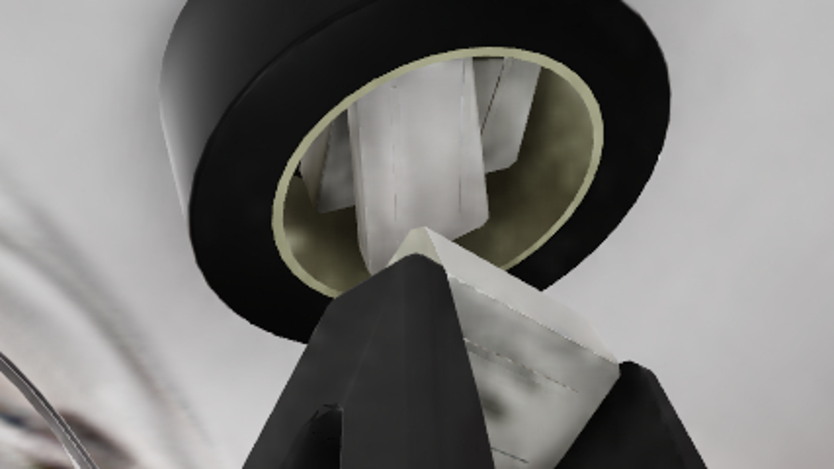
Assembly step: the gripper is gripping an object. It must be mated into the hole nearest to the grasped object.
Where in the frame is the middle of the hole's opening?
(444, 191)
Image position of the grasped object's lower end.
(464, 347)
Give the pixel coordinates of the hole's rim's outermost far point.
(482, 279)
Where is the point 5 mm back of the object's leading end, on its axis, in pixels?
(478, 377)
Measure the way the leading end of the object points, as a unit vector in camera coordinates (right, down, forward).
[-0.25, -0.52, 0.82]
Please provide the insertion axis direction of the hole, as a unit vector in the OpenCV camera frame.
[-0.32, -0.70, 0.64]
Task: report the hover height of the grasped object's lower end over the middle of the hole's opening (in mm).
16.6 mm
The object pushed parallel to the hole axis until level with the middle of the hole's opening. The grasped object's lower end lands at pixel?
(415, 237)
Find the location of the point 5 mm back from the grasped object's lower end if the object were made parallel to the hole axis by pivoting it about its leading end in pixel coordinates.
(481, 384)
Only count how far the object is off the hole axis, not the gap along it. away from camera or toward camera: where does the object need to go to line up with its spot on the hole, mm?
toward camera, 5.2 mm
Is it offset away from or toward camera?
Away
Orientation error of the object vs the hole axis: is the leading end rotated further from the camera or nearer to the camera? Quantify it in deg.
further, 15 degrees
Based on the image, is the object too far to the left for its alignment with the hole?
Yes
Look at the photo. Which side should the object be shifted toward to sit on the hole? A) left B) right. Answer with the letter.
B
